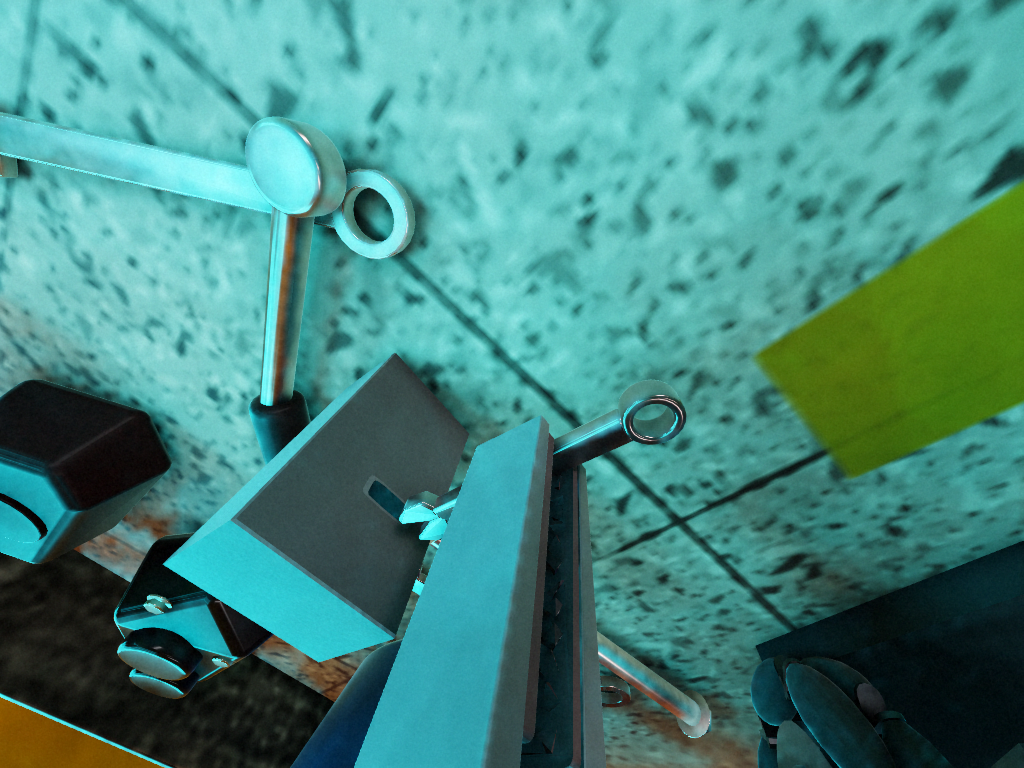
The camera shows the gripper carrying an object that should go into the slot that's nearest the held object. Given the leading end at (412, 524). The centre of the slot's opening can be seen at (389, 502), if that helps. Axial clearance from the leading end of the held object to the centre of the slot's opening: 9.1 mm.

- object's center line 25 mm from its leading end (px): (477, 493)
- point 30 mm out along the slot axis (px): (461, 464)
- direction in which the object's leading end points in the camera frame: [-0.80, 0.47, 0.37]
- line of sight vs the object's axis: 45.5°
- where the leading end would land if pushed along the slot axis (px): (390, 534)
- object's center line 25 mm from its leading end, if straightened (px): (477, 493)
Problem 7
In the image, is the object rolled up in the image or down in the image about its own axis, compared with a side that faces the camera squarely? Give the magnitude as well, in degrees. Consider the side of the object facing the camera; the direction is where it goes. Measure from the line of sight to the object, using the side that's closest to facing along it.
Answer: 35.7° down
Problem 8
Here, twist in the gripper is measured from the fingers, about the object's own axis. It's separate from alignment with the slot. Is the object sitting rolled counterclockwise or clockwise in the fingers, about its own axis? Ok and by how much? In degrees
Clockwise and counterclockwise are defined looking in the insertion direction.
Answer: 1.1° clockwise
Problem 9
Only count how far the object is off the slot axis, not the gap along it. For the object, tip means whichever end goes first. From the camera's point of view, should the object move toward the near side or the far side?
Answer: Toward the far side.
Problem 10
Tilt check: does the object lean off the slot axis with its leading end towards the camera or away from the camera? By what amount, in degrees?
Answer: 0.1° towards
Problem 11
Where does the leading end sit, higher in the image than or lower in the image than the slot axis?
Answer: lower
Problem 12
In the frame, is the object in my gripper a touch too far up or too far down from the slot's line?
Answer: down
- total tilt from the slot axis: 0.1°
